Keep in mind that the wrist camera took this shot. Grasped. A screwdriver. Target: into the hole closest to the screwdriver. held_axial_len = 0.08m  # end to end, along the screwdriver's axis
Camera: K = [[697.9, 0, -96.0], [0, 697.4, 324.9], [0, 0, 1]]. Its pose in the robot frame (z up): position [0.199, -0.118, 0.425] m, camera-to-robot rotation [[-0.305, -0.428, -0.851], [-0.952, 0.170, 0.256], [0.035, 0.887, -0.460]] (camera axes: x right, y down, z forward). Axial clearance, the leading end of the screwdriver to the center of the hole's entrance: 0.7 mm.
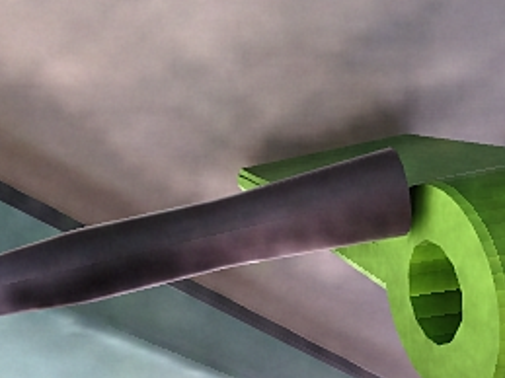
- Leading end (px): (397, 191)
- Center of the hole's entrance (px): (433, 294)
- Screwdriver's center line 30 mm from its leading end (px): (44, 263)
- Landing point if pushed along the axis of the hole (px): (407, 189)
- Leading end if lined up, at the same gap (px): (423, 295)
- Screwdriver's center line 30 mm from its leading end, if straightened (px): (35, 261)
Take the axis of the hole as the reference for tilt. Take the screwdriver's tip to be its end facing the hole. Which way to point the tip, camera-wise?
Away from the camera.
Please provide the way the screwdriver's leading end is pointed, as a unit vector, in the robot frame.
[0.16, -0.98, 0.08]
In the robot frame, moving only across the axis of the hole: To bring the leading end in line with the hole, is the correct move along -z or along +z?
+z
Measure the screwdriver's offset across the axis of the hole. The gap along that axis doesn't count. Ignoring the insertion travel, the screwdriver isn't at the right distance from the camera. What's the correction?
Bring it closer to the camera.
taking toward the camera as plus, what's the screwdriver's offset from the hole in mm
-1.1 mm
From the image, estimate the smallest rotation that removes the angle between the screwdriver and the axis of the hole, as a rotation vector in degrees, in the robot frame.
[5, 0, -9]
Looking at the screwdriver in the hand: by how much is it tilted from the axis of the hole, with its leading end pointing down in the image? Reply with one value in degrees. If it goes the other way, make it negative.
0
